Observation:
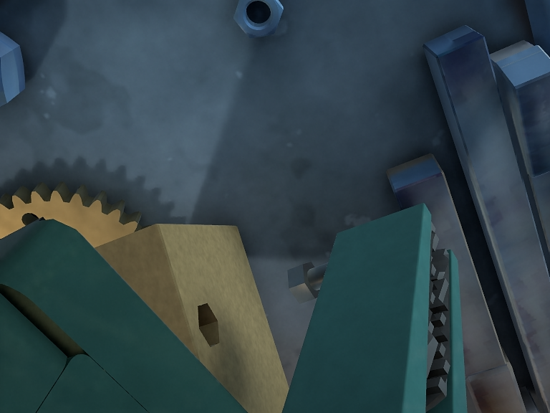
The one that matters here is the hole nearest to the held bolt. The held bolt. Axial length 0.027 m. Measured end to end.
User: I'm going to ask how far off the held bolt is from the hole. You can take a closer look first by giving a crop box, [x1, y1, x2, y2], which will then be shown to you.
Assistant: [150, 220, 340, 410]
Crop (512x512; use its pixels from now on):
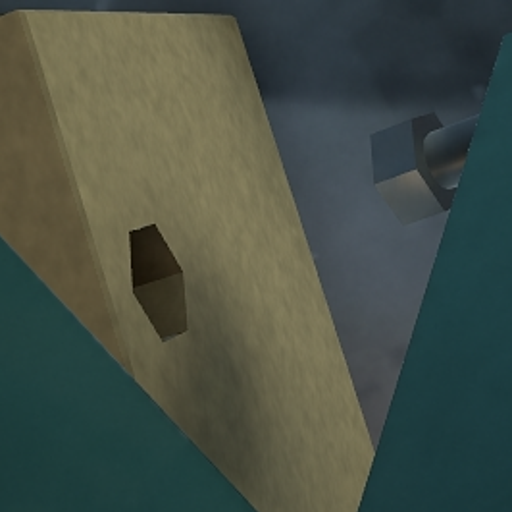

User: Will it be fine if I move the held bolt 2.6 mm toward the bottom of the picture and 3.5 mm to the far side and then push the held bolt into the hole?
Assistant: No. That move goes the wrong way. Swing the held bolt's back end 12° to the far side, pivoting on its leading end. Shift the held bolt 2.6 mm toward the bottom of the picture and 3.5 mm to the near side. Then push it straight in.
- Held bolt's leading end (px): (398, 175)
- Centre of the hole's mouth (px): (158, 281)
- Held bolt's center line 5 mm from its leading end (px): (439, 160)
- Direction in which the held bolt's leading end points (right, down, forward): [-0.82, 0.37, 0.44]
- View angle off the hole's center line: 65°
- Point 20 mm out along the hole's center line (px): (330, 225)
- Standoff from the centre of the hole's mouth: 27.4 mm
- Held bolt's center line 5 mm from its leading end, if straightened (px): (443, 161)
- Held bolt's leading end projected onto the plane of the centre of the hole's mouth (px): (164, 253)
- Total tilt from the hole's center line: 12°
